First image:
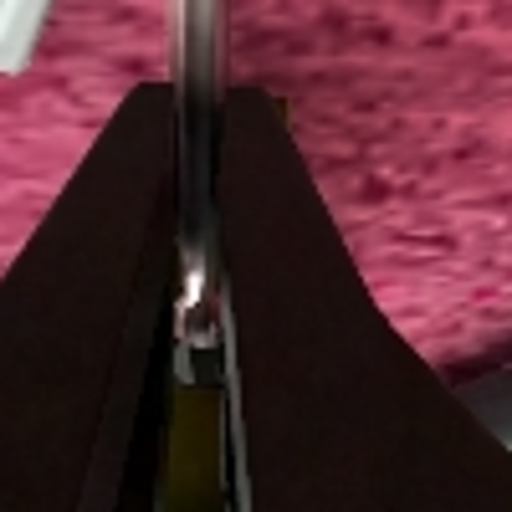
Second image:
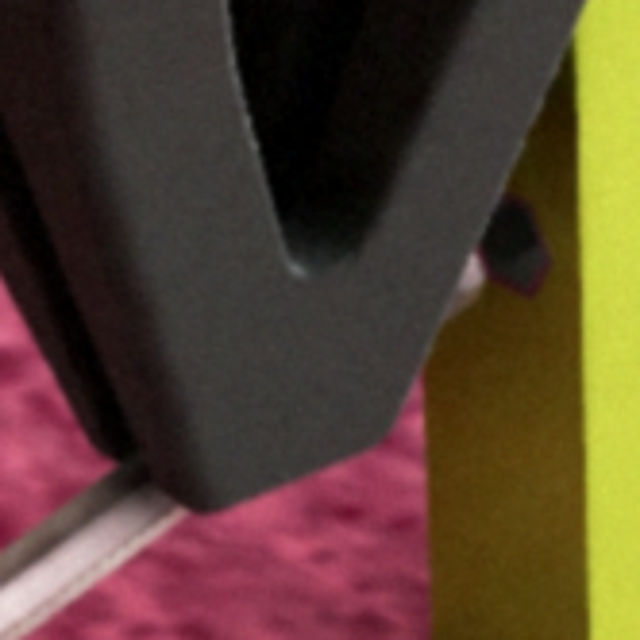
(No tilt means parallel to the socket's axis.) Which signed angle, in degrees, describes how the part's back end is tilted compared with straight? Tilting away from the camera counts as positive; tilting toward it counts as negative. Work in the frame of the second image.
+12°

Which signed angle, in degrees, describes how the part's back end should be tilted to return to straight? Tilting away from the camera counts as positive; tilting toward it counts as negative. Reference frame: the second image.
-12°

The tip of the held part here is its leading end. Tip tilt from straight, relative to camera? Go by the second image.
12° toward the camera.

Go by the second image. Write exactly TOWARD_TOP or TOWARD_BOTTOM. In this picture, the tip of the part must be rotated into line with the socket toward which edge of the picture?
TOWARD_BOTTOM

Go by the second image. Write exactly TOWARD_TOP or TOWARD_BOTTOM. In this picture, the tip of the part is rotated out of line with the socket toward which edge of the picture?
TOWARD_TOP

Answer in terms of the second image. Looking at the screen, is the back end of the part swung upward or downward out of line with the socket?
downward
